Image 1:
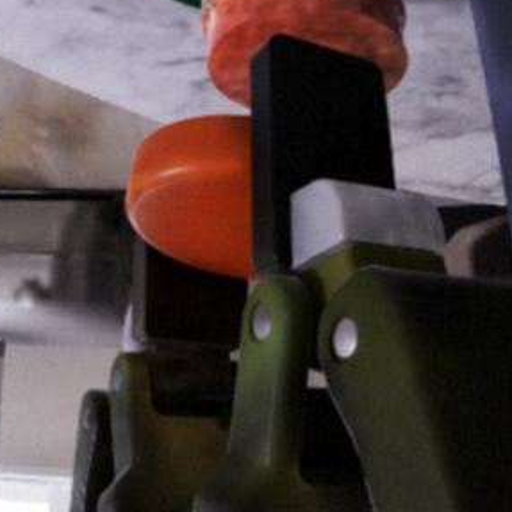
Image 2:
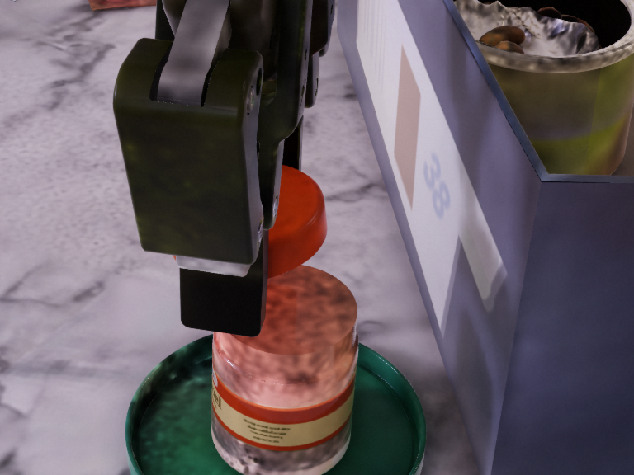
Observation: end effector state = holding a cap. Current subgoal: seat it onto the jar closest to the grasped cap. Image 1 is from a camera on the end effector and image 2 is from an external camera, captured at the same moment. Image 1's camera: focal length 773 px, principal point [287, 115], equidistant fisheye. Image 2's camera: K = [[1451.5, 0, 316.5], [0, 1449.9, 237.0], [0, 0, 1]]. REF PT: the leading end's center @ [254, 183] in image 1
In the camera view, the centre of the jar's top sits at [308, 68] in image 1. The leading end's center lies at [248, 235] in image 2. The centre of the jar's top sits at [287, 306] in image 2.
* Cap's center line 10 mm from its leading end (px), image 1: [247, 233]
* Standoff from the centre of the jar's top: 25.8 mm
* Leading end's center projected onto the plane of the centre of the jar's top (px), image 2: [248, 307]
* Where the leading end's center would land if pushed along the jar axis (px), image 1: [253, 61]
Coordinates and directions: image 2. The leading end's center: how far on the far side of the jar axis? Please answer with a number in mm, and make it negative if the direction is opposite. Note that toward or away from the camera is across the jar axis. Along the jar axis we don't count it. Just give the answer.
-0.6
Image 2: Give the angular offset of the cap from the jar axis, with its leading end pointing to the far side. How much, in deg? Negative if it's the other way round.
-2
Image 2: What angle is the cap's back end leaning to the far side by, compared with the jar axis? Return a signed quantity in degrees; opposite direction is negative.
2
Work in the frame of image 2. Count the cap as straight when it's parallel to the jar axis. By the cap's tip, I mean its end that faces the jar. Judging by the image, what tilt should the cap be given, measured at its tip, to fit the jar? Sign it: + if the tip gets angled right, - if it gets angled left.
-9°
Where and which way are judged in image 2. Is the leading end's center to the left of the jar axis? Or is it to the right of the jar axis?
Left
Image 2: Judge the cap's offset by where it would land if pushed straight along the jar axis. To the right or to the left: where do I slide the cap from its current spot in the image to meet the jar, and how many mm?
To the right, 11.3 mm
